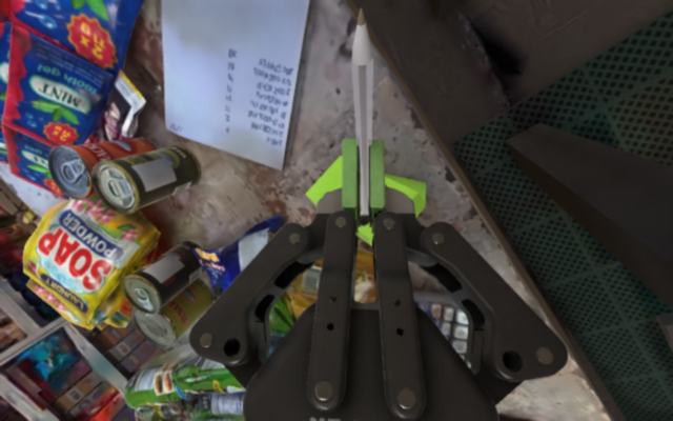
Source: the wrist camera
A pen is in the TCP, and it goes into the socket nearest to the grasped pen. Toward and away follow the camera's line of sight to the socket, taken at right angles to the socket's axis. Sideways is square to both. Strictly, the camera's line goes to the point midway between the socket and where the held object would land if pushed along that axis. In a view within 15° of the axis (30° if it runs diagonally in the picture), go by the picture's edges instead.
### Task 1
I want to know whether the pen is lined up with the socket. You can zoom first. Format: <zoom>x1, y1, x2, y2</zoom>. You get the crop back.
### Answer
<zoom>290, 150, 400, 260</zoom>
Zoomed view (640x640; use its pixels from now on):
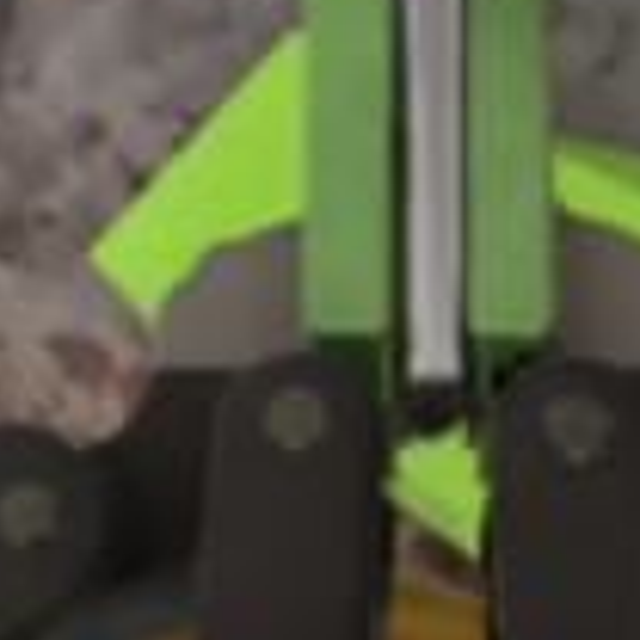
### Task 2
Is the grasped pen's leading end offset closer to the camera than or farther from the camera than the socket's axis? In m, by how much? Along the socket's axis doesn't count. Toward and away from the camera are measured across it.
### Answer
Farther, 0.0045 m
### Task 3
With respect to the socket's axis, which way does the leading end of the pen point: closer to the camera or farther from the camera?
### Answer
Farther
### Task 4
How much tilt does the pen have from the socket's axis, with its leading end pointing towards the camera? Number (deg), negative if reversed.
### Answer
-19
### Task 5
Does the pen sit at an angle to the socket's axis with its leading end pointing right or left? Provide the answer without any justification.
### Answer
Left
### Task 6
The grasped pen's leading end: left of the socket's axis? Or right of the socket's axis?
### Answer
Right
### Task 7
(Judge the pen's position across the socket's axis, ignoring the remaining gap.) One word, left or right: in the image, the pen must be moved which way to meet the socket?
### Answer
left
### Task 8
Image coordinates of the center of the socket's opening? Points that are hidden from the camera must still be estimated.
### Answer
x=432, y=405
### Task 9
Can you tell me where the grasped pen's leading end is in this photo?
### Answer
x=443, y=355
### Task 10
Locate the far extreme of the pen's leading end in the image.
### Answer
x=428, y=330
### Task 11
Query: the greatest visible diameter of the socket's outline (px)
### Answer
71 px
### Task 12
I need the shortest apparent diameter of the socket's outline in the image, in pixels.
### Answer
55 px
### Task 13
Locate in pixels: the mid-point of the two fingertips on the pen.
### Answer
x=436, y=2
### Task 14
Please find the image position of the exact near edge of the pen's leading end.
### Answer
x=458, y=380
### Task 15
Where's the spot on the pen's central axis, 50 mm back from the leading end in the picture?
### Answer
x=438, y=152
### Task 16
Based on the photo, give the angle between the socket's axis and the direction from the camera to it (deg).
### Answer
37°
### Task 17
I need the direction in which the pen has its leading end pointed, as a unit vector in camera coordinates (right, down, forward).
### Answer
[0.11, 0.40, 0.91]
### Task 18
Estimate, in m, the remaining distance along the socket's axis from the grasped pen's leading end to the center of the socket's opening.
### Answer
0.0013 m
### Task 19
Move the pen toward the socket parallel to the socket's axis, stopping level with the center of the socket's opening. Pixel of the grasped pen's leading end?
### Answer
x=447, y=361
